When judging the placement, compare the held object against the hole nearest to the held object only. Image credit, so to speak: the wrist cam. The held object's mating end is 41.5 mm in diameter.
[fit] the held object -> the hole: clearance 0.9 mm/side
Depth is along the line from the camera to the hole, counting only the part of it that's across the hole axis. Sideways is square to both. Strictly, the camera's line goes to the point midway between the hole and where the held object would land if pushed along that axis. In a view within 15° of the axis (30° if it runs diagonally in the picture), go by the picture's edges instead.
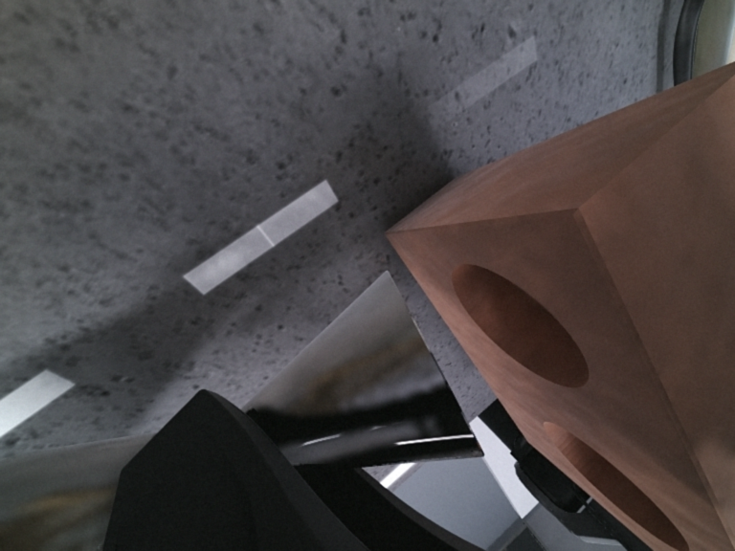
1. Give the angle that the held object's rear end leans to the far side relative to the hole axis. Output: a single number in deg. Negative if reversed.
+6

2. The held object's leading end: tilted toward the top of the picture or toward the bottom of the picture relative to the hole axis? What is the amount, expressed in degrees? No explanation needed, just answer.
down, 14°

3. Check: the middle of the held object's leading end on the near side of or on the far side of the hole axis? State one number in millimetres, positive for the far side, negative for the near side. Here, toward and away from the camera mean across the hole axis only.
-18.8
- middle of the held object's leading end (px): (430, 352)
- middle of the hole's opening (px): (507, 323)
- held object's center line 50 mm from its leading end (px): (239, 446)
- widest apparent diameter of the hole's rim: 174 px
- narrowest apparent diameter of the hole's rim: 59 px
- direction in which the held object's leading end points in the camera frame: [0.88, -0.46, -0.07]
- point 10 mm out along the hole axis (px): (481, 346)
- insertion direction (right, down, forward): [0.78, -0.61, 0.12]
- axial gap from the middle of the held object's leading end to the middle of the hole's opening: 24.4 mm
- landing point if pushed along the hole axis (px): (508, 284)
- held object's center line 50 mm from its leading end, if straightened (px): (243, 513)
